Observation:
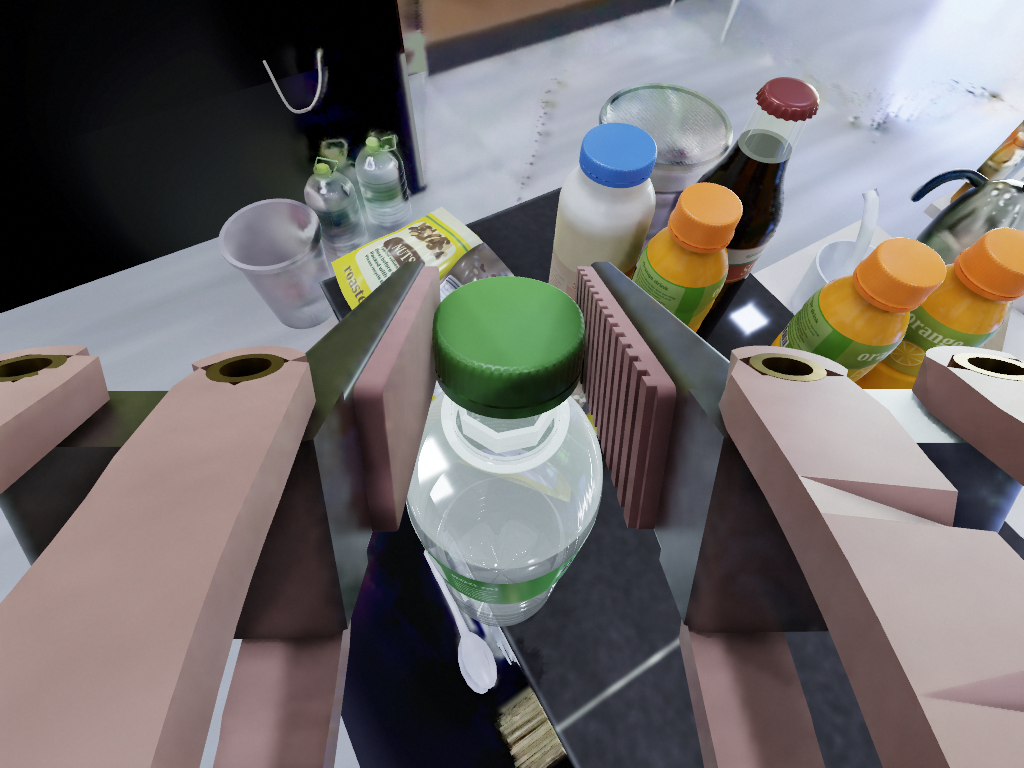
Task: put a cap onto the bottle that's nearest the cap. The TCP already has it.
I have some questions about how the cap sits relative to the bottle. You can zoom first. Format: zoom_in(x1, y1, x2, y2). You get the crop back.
zoom_in(330, 230, 600, 500)
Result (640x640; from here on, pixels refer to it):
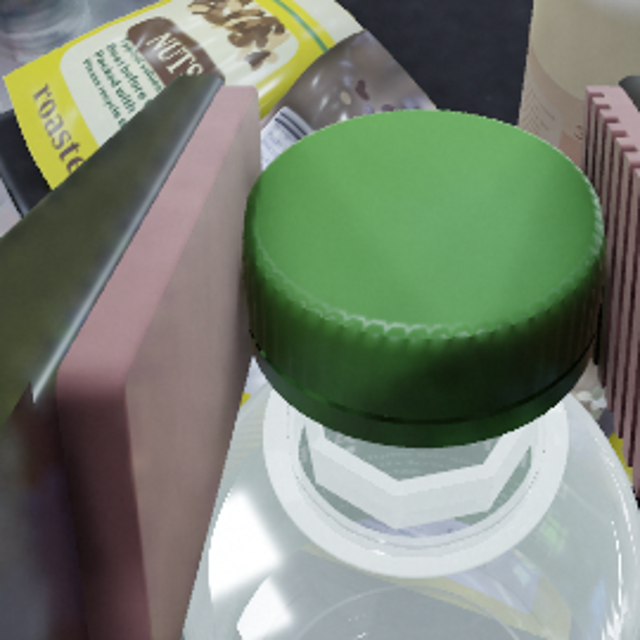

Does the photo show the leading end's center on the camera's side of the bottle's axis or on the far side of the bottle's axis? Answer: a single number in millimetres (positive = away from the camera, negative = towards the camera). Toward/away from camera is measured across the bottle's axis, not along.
-2

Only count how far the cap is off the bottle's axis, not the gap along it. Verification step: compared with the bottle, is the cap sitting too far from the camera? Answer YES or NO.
NO

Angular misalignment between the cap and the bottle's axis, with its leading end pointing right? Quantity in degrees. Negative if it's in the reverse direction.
1

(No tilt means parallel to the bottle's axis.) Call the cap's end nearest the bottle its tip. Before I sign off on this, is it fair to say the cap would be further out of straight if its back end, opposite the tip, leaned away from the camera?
Yes

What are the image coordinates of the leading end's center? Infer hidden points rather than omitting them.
[422, 316]

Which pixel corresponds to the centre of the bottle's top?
[417, 381]

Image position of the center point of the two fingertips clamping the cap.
[421, 198]

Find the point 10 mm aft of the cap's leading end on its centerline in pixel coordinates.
[423, 223]

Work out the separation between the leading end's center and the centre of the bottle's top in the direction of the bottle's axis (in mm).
15
